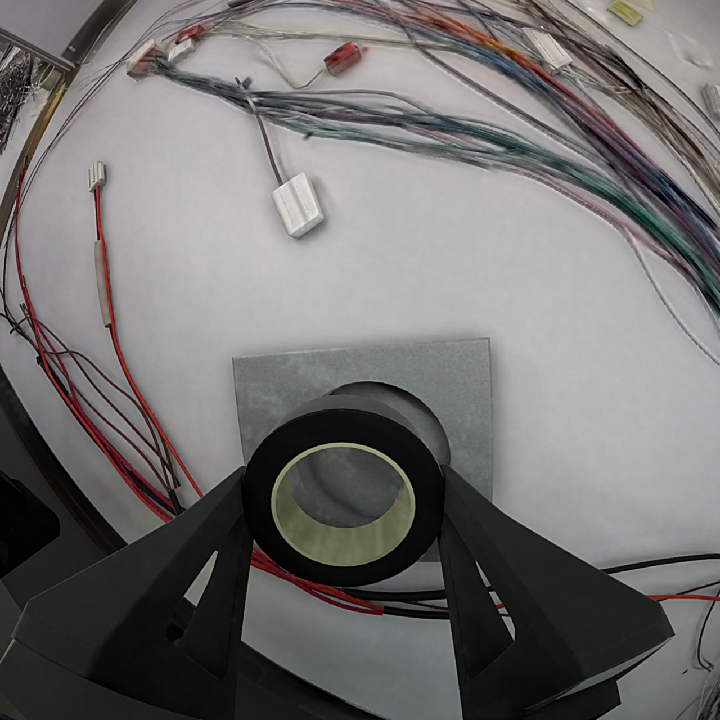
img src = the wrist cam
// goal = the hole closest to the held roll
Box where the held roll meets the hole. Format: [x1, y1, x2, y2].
[230, 290, 580, 640]
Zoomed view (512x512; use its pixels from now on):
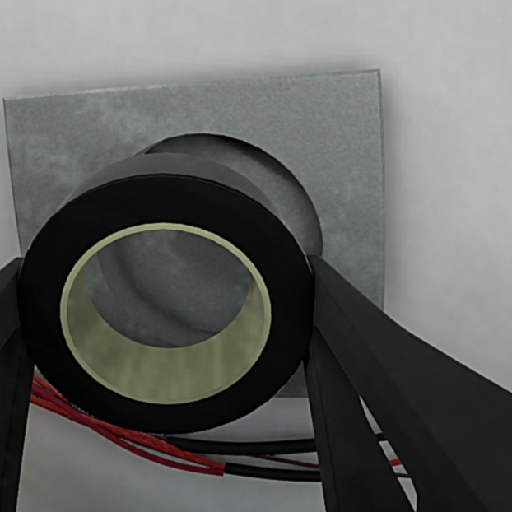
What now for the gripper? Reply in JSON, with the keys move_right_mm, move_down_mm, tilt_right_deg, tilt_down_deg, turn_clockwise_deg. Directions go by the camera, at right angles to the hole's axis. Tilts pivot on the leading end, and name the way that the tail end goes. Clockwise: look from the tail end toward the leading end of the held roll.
{"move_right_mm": 3.6, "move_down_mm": 0.2, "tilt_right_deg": -15, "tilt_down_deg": -1, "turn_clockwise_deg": 0}
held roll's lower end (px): (167, 277)
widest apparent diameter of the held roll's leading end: 253 px
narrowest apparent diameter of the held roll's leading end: 228 px
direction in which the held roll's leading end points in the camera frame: [-0.02, -0.08, 1.00]
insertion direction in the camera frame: [0.25, -0.05, 0.97]
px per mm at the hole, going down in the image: 3.6
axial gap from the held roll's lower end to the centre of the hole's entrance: 20.7 mm
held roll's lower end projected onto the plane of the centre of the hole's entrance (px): (190, 248)
